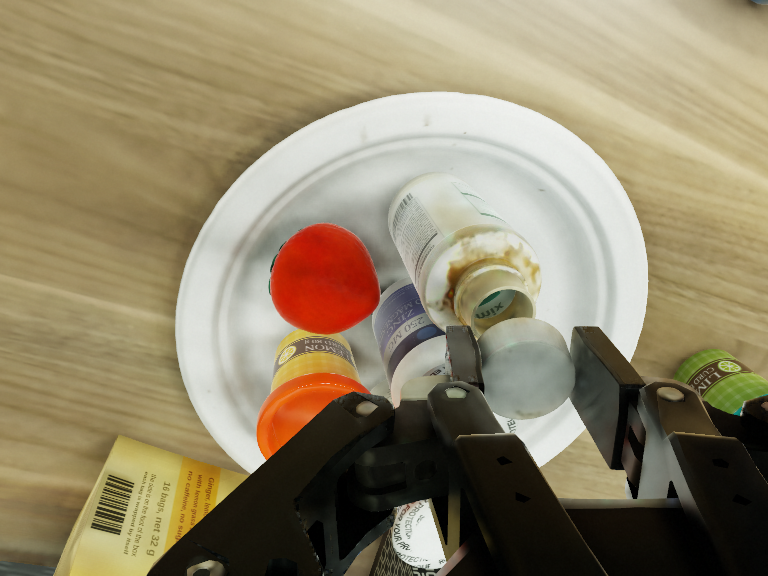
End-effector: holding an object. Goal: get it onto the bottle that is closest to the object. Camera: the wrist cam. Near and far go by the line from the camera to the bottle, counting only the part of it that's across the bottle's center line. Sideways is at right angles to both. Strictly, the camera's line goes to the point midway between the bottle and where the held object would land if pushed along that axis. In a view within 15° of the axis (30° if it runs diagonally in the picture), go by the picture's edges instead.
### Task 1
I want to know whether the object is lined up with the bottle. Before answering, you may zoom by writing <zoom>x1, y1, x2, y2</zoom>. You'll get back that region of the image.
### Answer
<zoom>410, 240, 610, 440</zoom>
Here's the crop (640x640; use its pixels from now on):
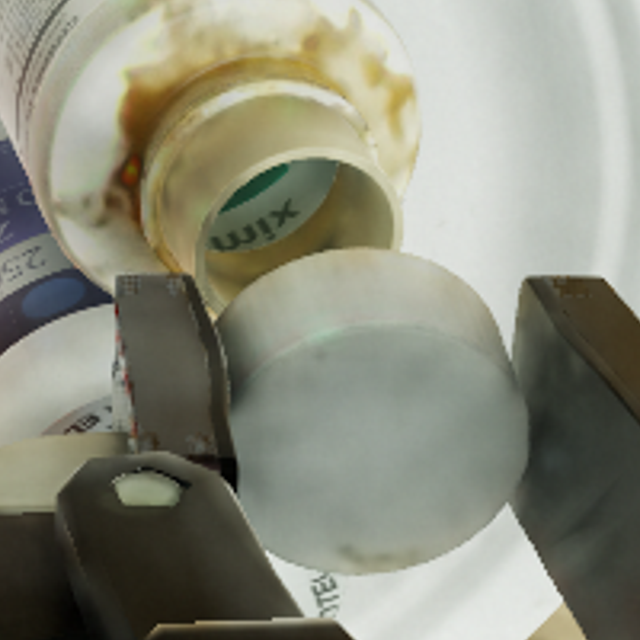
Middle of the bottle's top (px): (300, 246)
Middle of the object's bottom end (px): (347, 376)
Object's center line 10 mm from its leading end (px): (369, 447)
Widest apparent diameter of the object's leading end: 313 px
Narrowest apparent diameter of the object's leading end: 249 px
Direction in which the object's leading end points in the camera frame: [0.01, -0.49, 0.87]
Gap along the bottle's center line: 20.8 mm
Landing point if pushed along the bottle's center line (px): (271, 258)
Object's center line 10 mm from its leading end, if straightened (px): (389, 442)

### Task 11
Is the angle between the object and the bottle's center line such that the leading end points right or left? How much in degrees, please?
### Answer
9° right

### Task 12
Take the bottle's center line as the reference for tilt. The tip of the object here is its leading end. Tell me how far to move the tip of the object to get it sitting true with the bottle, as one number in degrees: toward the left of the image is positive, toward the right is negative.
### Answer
9°
